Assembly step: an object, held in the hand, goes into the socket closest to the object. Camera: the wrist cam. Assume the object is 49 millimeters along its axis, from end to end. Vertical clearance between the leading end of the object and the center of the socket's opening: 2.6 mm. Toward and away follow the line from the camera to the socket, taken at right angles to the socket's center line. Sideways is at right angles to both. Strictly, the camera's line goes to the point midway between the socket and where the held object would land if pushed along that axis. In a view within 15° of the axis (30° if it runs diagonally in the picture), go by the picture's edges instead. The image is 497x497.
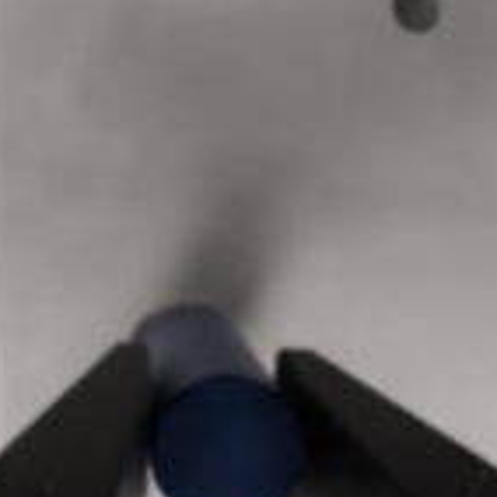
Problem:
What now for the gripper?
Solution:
Swing the object's back end 10 degrees up in the image and 10 degrees away from the camera, pivoting on its leading end. Move the object 1.1 mm down in the image and 1.2 mm towards the camera. Then guide it straight in.
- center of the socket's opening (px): (179, 355)
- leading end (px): (193, 353)
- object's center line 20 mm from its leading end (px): (204, 383)
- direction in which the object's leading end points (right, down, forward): [0.01, -0.07, 1.00]
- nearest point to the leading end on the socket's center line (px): (183, 357)
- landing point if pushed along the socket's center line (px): (188, 351)
